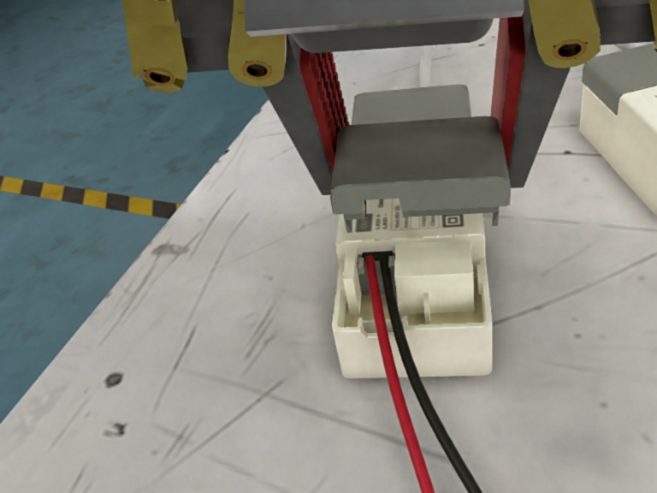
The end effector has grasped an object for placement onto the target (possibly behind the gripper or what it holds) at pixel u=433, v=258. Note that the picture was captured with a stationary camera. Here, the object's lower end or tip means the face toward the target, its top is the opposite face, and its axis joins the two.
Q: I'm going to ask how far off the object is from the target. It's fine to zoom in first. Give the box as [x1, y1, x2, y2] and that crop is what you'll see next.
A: [320, 110, 540, 330]
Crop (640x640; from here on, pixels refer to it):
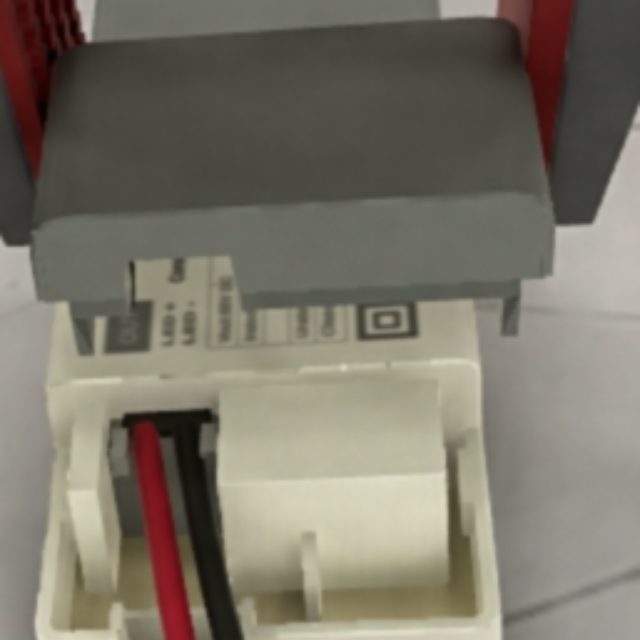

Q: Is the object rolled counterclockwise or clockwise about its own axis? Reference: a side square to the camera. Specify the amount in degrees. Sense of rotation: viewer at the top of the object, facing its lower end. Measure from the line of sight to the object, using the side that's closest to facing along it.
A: clockwise, 1.4 degrees

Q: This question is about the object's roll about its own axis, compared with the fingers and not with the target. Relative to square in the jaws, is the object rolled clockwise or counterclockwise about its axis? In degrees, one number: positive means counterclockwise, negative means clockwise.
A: 0.8

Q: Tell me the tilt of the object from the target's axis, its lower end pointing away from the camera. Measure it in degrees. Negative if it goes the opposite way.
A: 0.5

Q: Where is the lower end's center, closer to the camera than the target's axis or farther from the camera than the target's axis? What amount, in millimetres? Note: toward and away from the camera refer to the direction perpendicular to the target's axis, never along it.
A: farther, 3 mm

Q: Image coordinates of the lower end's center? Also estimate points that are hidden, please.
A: (293, 269)

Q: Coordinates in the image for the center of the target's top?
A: (330, 429)

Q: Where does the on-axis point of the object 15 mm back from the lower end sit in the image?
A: (285, 125)

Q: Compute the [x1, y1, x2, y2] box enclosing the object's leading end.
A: [79, 181, 517, 363]

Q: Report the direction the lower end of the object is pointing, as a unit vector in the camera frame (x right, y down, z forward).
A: [0.13, 0.74, 0.66]

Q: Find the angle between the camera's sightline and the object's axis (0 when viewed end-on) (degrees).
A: 51.1 degrees

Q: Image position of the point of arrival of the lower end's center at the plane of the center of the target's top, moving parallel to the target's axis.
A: (305, 406)
